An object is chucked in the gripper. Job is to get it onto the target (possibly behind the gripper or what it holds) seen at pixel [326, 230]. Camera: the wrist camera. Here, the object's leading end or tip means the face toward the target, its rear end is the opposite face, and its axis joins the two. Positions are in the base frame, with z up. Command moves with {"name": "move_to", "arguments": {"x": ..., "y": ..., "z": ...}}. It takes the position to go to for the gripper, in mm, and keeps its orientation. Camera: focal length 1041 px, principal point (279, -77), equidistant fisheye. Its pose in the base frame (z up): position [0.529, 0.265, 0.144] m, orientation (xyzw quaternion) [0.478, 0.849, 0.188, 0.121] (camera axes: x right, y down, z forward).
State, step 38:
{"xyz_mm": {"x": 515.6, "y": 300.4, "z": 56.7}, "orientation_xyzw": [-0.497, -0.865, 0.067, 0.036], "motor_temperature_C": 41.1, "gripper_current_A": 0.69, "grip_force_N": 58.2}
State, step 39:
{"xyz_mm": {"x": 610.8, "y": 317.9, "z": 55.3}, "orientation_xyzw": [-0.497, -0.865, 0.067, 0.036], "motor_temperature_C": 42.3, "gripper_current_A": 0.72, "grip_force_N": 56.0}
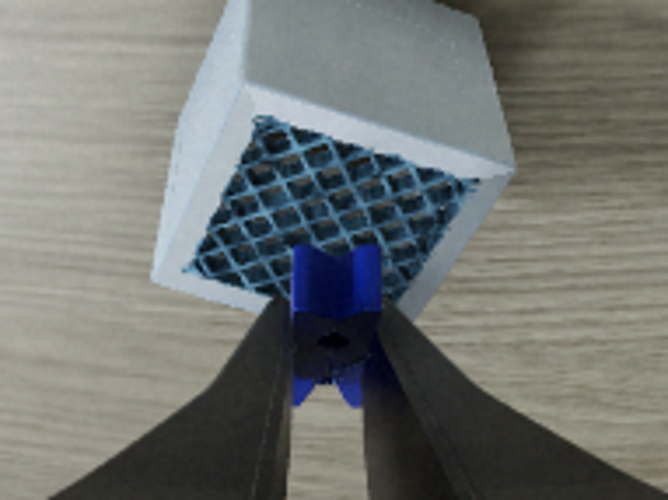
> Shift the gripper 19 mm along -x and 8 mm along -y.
{"name": "move_to", "arguments": {"x": 591.8, "y": 309.9, "z": 55.3}}
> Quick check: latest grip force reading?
56.0 N
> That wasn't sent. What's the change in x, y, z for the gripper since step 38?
{"x": 95.2, "y": 17.5, "z": -1.4}
